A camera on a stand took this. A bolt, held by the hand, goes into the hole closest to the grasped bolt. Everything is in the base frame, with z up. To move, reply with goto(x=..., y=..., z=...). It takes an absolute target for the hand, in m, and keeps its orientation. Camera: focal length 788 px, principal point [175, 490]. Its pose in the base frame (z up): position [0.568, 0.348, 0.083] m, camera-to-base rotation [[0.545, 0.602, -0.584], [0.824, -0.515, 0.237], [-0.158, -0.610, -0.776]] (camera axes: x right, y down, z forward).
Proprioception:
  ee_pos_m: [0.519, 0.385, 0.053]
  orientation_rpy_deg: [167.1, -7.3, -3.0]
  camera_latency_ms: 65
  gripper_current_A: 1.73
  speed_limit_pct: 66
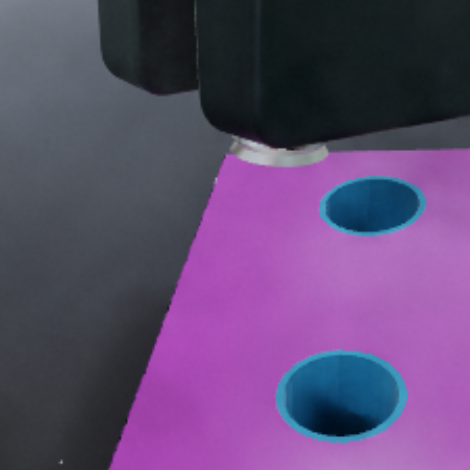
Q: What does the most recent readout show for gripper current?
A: 1.73 A
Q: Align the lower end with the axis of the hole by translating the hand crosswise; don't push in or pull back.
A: goto(x=0.524, y=0.387, z=0.053)
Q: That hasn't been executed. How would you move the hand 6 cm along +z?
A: goto(x=0.519, y=0.385, z=0.113)
